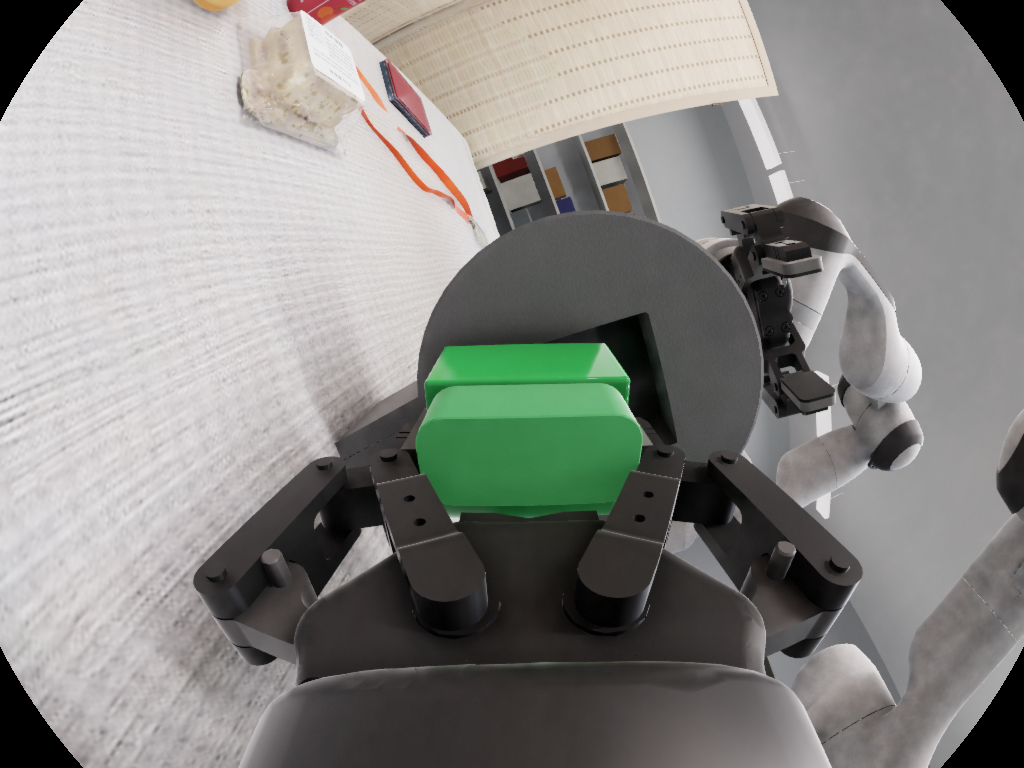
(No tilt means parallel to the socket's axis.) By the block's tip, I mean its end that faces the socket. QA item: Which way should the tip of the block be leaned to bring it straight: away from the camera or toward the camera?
The tip should be leaned 2° away from the camera.
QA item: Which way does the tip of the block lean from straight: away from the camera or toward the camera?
The tip leans 2° toward the camera.
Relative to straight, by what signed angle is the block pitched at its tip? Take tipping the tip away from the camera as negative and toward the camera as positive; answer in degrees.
+2°
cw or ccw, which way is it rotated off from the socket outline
cw
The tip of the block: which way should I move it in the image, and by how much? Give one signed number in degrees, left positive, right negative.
-6°
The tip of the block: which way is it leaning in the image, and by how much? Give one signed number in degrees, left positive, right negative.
6°
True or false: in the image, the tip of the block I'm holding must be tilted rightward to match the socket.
True
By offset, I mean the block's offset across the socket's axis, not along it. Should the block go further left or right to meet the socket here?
right
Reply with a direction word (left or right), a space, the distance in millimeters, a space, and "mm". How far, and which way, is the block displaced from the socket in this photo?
left 29.4 mm
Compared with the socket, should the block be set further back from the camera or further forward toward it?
Further forward
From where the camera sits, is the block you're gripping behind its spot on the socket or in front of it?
Behind
